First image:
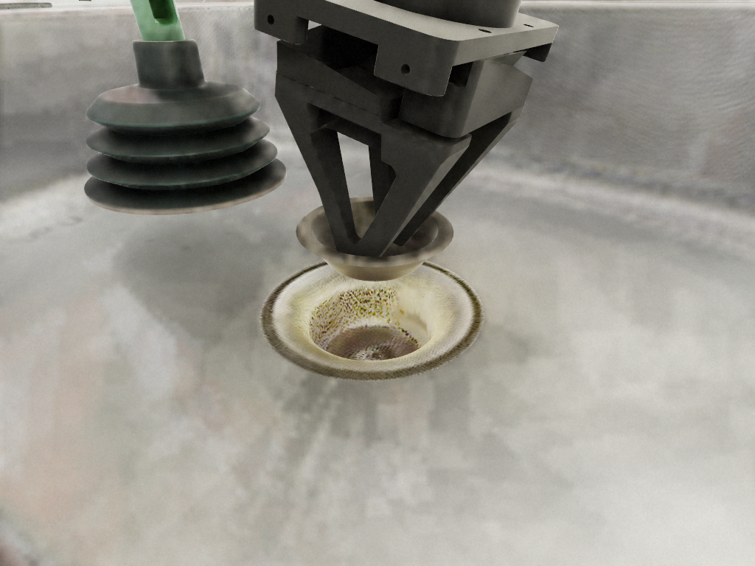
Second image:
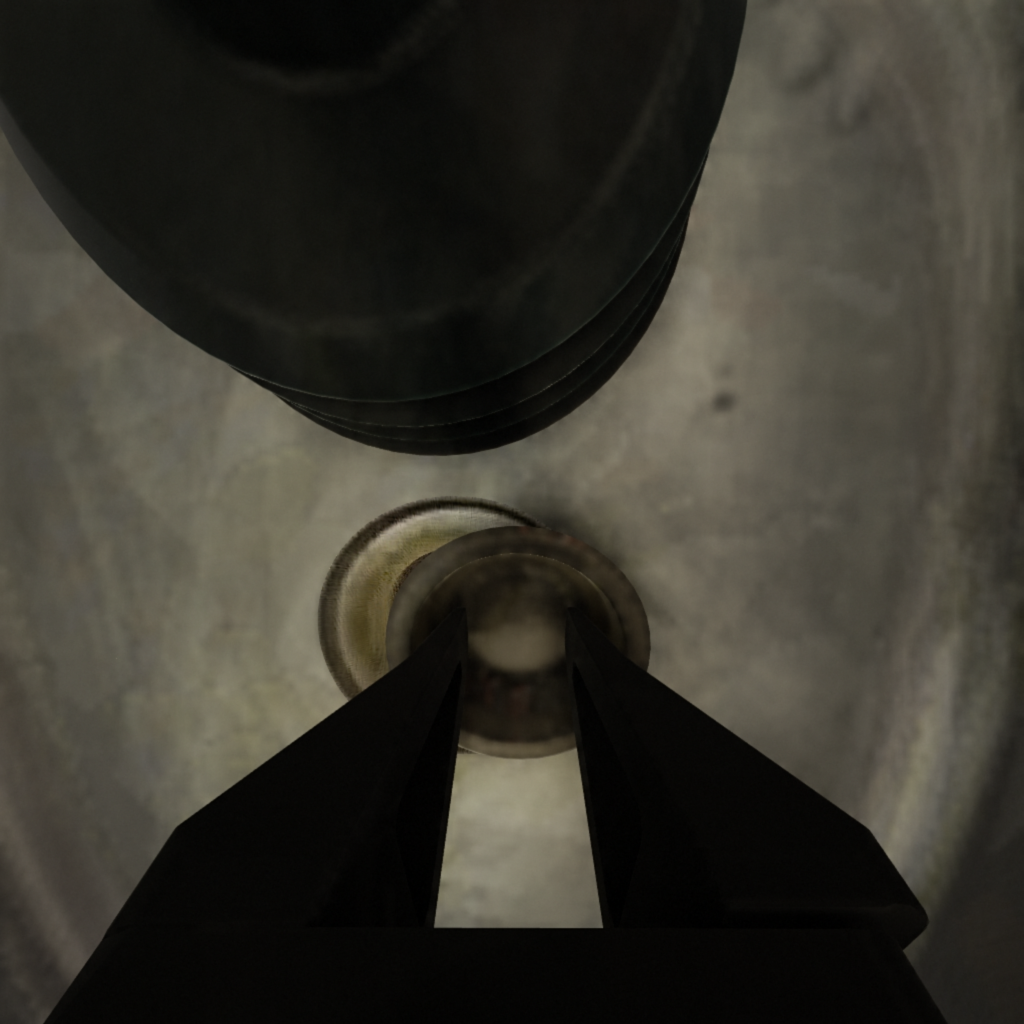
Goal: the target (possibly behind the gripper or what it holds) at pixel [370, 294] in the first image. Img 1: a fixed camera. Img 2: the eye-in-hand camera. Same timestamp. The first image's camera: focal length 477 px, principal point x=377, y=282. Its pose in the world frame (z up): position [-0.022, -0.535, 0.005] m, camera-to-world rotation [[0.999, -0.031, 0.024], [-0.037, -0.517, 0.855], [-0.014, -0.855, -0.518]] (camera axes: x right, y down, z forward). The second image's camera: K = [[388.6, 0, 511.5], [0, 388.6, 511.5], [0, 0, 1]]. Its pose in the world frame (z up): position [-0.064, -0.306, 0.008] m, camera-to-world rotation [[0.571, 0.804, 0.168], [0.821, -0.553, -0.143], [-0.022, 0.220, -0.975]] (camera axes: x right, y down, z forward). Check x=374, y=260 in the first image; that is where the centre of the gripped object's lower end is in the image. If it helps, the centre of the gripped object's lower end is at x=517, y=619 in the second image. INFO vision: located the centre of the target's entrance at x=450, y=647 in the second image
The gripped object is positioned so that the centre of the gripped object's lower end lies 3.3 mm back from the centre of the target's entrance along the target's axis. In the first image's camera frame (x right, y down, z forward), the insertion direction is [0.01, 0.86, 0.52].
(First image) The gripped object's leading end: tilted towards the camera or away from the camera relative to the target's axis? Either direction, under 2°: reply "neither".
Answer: neither
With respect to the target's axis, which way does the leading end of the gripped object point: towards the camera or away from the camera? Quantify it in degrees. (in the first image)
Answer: Away, 1°
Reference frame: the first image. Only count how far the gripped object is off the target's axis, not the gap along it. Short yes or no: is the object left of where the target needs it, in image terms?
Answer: No
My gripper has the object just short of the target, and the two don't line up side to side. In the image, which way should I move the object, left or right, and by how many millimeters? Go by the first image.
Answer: Left, 2.2 mm
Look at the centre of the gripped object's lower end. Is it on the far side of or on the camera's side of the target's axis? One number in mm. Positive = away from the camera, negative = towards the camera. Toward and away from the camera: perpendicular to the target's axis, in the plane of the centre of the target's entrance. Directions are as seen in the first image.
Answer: 24.6
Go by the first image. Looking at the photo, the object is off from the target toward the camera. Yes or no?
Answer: No
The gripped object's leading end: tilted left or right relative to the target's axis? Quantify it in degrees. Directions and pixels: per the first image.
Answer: Left, 1°
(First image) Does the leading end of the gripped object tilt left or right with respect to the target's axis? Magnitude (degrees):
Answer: Left, 1°
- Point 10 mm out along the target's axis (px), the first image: x=369, y=274
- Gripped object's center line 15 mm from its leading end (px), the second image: x=516, y=648
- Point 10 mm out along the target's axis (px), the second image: x=444, y=666
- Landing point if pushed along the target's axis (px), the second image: x=517, y=614
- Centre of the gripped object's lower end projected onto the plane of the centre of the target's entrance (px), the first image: x=374, y=266
